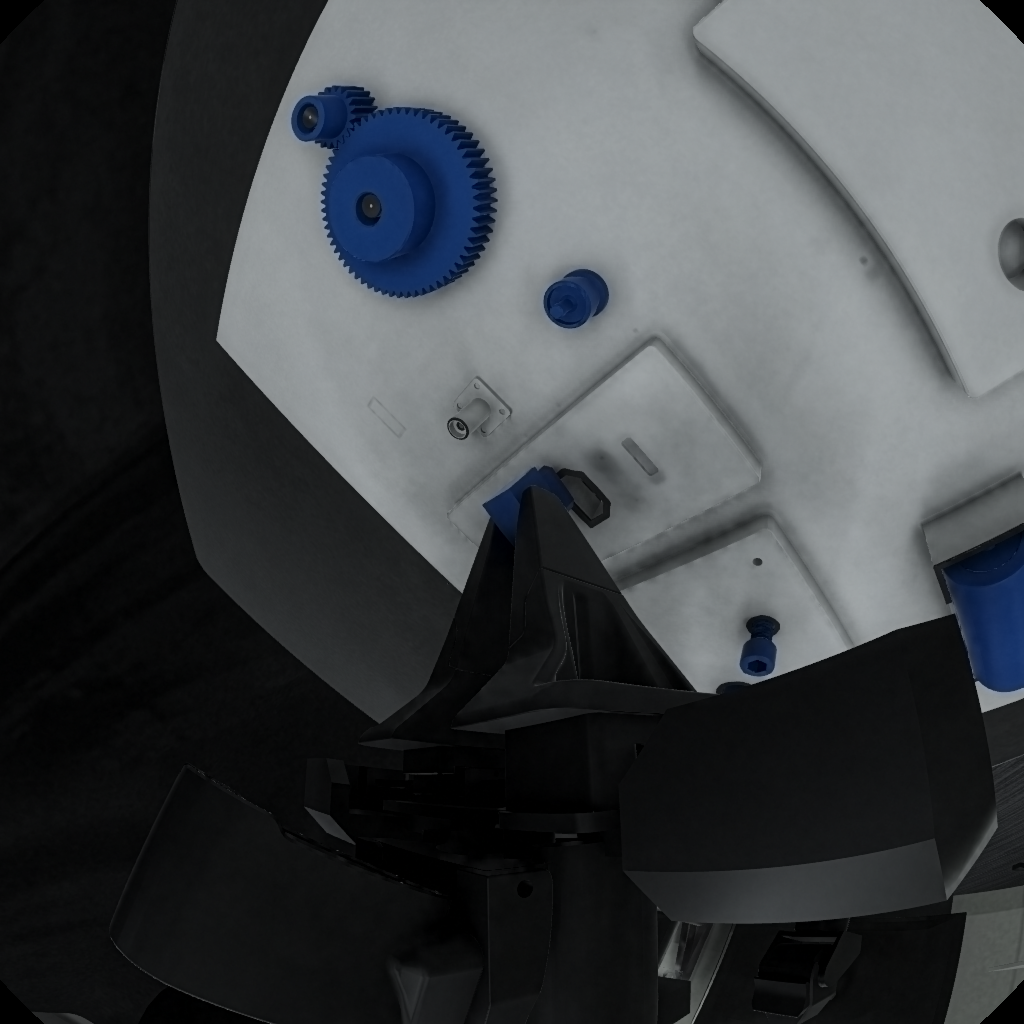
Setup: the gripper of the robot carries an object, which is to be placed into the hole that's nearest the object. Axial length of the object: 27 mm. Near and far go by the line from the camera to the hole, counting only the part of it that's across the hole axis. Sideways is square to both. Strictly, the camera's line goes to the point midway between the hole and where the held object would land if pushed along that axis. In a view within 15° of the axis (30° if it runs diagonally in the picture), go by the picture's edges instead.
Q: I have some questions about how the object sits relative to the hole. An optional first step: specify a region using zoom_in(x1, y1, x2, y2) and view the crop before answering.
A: zoom_in(480, 390, 670, 580)
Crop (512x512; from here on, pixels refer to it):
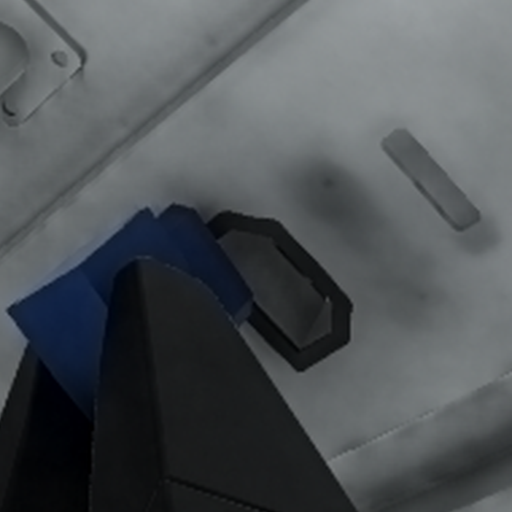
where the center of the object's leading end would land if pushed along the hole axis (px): [215, 244]

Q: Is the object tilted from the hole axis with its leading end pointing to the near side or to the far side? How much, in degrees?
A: 8° to the far side
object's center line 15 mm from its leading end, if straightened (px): [150, 338]
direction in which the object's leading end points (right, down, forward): [0.48, -0.45, 0.75]
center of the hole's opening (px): [275, 287]
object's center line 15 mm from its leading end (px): [146, 320]
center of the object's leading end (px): [201, 264]
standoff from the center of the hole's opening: 5 mm
